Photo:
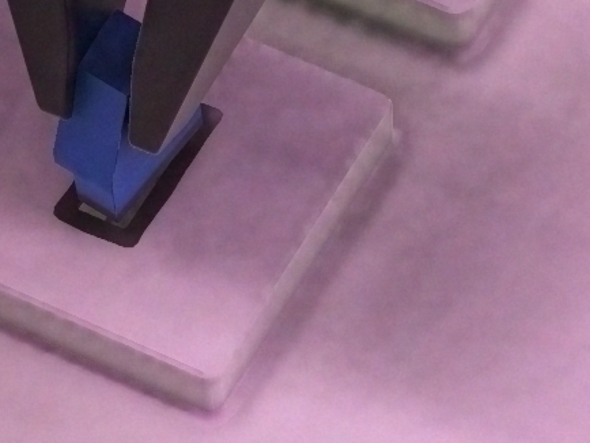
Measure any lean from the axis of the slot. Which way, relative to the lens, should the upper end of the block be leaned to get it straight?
Away from the lens
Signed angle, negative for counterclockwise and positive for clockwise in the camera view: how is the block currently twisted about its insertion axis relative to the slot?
8°
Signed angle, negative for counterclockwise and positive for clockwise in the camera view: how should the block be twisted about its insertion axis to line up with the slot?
-8°
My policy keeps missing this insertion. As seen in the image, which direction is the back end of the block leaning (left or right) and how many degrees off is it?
Left, 2 degrees
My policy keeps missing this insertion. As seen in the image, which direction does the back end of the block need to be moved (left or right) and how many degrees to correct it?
Right, 2 degrees
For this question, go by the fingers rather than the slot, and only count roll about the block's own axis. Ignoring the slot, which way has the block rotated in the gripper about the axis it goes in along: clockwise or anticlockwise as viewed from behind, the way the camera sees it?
clockwise
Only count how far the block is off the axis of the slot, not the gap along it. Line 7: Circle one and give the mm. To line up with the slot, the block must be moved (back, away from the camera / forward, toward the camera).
Back, away from the camera, 0.8 mm
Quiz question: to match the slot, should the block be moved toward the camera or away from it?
Away from it
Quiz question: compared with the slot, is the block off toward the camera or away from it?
Toward it
